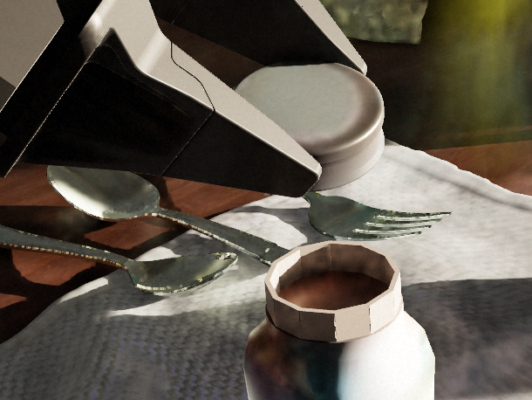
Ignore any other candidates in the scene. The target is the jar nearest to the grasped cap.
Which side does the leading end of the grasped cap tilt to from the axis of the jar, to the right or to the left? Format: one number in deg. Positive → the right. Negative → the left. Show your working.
Leading end at (305, 142)
10 mm back along its center line: (304, 112)
If it were straight, that would be at (302, 108)
The difference has a component of 1.7 px to the right
At about 3.8 px/mm, that's 1.7 / 3.8 = 0.4 mm
Its rear end leans asin(0.4 / 10) = 2° that way, so its leading end points to the left
Answer: -2
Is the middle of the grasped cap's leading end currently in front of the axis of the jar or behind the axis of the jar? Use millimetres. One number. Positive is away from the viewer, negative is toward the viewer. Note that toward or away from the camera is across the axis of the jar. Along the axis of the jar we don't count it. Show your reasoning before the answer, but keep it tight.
Leading end at (305, 142), jar at (332, 275)
Gap along the axis ≈ 30.7 mm
Pushed straight on, it lands at (312, 241)
Its miss has a component of 36.0 px away from the viewer
Scale that way ≈ 1.94 px/mm
Offset = 36.0 / 1.94 = 18.6 mm
Answer: 18.6
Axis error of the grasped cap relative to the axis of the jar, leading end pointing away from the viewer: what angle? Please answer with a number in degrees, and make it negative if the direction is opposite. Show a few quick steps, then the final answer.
Leading end at (305, 142)
10 mm back along its center line: (304, 112)
If it were straight, that would be at (302, 108)
The difference has a component of 3.2 px toward the viewer
At about 1.7 px/mm, that's 3.2 / 1.7 = 1.9 mm
Its rear end leans asin(1.9 / 10) = 11° that way, so its leading end points away from the viewer
Answer: 11
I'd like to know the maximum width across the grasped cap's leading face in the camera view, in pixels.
158 px
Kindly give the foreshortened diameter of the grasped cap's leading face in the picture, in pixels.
98 px
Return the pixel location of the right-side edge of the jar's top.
(399, 271)
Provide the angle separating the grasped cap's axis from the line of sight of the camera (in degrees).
52°
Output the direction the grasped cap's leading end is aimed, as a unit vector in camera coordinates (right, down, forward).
[0.02, 0.77, 0.64]
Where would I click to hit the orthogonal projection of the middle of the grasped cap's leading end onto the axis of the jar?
(325, 174)
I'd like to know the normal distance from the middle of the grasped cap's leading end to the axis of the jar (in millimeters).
19.1 mm
